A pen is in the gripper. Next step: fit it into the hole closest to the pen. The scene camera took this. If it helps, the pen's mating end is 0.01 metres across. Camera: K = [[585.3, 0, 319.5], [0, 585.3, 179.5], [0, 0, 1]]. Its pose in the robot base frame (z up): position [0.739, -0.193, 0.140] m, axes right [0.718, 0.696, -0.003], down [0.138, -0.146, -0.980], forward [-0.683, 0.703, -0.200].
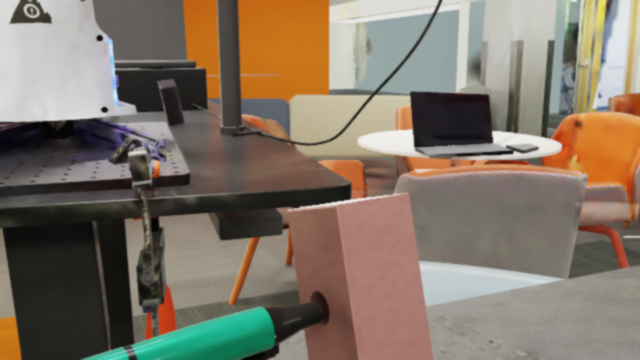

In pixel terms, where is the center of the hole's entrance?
[319, 308]
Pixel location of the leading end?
[318, 311]
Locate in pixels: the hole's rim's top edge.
[315, 291]
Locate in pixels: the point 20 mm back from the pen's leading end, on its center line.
[256, 330]
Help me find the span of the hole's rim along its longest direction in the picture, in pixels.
36
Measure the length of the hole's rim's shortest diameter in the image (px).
17
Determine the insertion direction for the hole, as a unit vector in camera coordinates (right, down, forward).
[0.84, -0.11, 0.53]
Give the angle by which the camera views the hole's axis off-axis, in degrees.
60.3
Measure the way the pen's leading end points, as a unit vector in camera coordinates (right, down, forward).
[0.83, -0.13, 0.54]
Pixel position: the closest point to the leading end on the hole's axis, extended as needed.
[304, 312]
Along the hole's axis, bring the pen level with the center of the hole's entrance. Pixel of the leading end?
[333, 307]
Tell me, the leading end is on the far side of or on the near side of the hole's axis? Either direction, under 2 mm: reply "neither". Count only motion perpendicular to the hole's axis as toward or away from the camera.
Near side
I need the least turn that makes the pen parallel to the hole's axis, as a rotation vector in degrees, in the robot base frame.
[-1, 0, -1]
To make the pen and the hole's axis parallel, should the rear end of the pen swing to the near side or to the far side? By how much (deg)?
0.0°
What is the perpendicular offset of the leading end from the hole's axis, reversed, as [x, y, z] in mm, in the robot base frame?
[-7.4, 1.7, -3.2]
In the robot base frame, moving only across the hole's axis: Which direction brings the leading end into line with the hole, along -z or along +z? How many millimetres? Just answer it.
3 mm -z
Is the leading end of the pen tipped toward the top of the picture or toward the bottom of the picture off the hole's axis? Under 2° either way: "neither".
neither
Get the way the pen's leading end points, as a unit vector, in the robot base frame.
[0.21, 0.98, 0.02]
